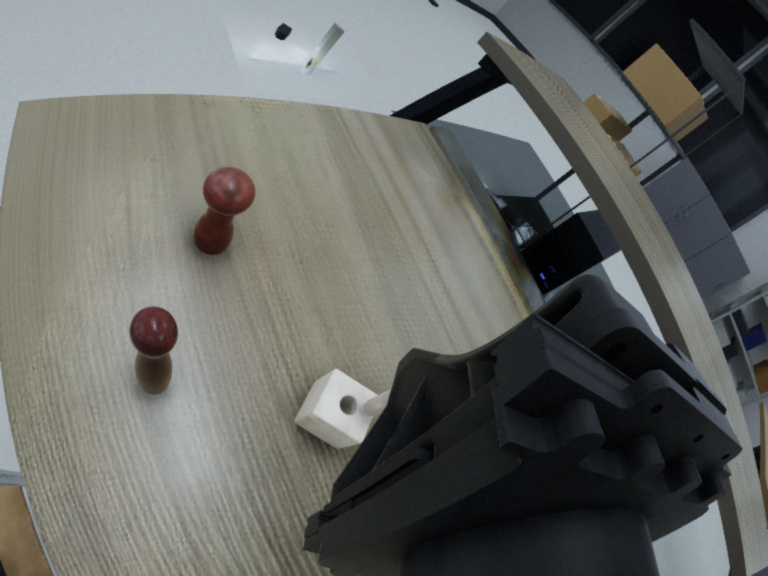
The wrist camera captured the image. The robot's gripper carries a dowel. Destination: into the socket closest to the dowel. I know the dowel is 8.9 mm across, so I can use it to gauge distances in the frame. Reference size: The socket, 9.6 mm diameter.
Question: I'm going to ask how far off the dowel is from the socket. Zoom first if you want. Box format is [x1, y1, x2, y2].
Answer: [330, 340, 430, 440]
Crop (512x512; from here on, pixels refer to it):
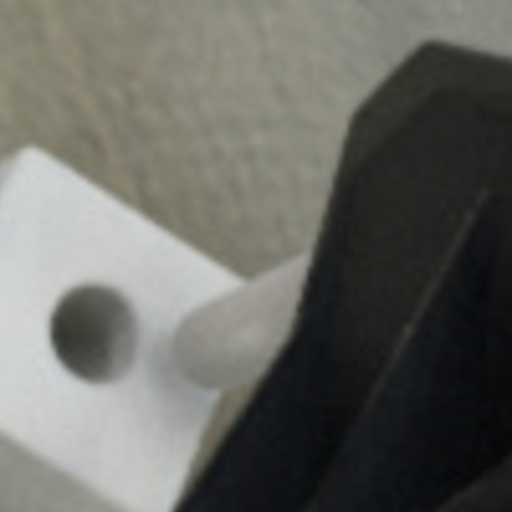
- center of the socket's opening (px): (98, 333)
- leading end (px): (210, 349)
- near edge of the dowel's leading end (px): (175, 364)
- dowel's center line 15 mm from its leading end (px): (284, 316)
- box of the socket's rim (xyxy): [51, 283, 144, 383]
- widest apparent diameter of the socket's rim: 104 px
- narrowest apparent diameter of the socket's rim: 89 px
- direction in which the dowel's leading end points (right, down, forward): [-0.48, 0.45, 0.75]
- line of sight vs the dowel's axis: 30°
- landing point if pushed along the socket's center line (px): (196, 354)

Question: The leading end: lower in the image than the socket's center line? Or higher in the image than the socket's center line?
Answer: lower

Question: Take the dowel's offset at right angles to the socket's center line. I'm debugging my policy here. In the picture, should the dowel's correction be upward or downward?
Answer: Upward

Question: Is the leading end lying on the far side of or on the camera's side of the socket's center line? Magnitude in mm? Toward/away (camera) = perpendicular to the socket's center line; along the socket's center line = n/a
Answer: far side, 9.5 mm
